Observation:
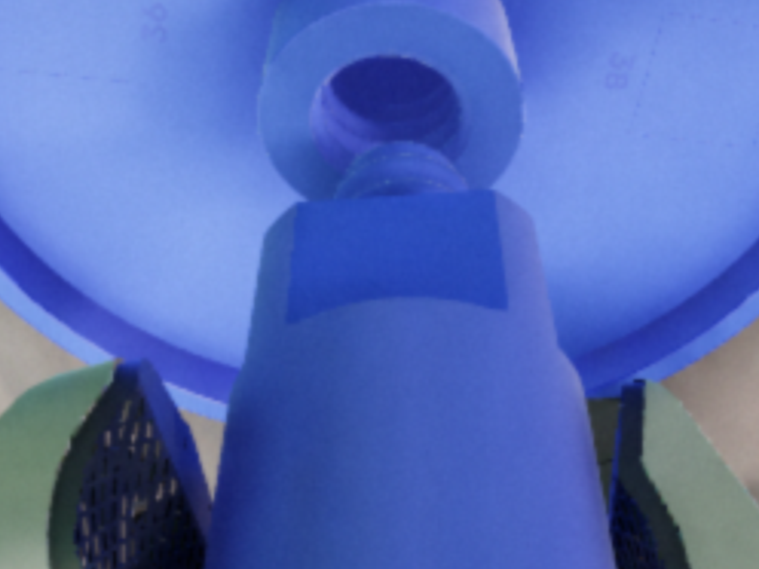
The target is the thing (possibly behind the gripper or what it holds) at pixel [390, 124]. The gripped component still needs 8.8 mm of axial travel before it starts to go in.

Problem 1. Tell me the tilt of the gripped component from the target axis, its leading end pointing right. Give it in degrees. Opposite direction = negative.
0
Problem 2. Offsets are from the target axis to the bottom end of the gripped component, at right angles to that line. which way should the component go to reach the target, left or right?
left
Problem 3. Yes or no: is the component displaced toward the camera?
No
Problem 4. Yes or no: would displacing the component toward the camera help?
Yes
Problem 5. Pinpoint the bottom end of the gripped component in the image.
[401, 182]
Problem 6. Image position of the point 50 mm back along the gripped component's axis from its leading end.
[407, 429]
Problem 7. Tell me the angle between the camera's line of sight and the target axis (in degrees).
34 degrees
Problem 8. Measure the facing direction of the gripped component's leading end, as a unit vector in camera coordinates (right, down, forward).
[0.02, -0.55, 0.84]
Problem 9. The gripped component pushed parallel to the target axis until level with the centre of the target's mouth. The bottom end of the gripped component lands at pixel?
[400, 150]
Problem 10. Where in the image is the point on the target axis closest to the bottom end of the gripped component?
[391, 155]
